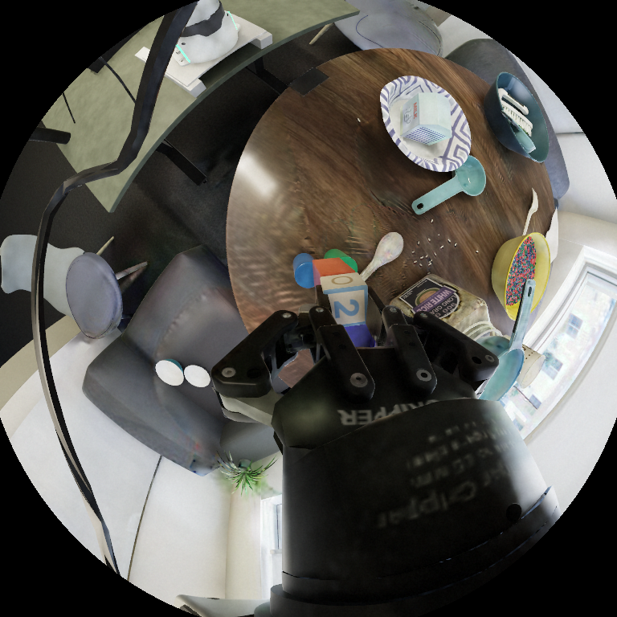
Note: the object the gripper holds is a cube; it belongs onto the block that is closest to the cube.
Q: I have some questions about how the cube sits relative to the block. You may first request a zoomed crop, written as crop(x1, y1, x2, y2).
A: crop(290, 240, 390, 340)
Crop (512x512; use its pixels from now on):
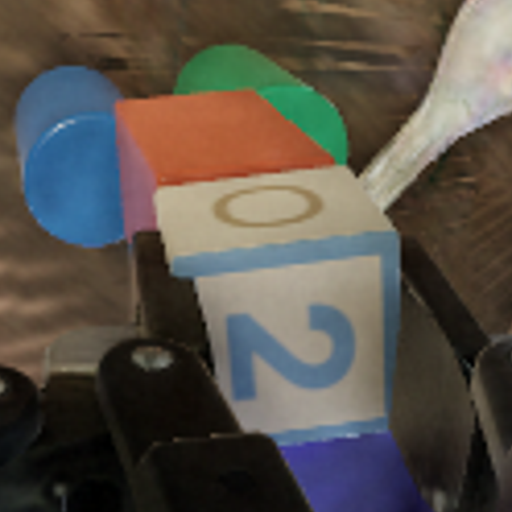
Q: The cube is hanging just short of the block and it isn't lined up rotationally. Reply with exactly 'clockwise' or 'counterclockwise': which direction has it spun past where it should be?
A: counterclockwise
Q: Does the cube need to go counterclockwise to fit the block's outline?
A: No
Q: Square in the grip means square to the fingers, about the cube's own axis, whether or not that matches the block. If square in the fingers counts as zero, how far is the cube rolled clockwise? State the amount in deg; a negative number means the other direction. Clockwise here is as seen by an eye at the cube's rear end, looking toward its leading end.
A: -9
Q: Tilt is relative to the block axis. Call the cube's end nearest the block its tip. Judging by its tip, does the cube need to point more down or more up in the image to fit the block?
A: down
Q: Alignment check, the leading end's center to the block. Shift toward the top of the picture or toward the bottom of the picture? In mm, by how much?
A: 0 mm
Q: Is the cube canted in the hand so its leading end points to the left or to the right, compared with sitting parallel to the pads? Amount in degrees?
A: 0°
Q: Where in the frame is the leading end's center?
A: (259, 265)
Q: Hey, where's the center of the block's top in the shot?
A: (252, 253)
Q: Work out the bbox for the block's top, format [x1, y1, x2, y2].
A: [155, 156, 340, 347]
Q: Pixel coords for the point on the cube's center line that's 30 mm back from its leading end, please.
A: (293, 348)
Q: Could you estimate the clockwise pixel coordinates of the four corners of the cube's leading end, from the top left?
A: (152, 186), (349, 162), (357, 340), (174, 364)
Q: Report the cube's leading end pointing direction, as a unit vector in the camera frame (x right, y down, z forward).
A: [-0.02, -0.43, 0.90]
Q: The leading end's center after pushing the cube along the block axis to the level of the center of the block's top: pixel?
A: (252, 254)
